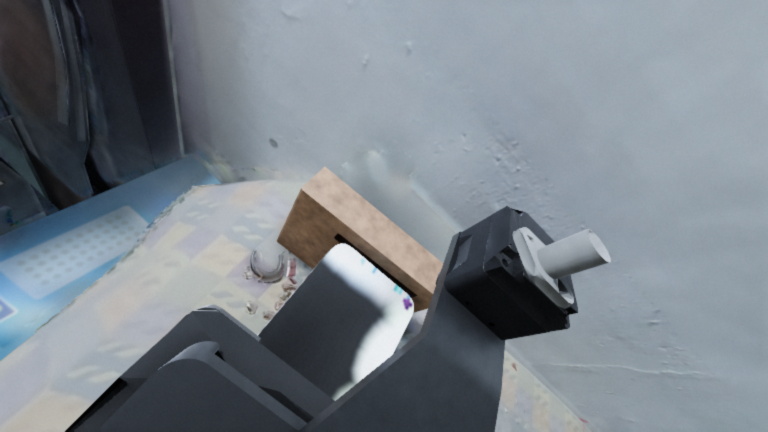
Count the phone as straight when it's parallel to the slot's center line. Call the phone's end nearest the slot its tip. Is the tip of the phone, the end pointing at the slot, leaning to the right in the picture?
Yes
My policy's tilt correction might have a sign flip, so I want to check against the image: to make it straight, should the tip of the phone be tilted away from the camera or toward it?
The tip should be tilted away from the camera.
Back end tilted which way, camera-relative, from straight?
Away from the camera.
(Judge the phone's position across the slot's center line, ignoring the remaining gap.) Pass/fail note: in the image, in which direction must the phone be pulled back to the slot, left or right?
Left
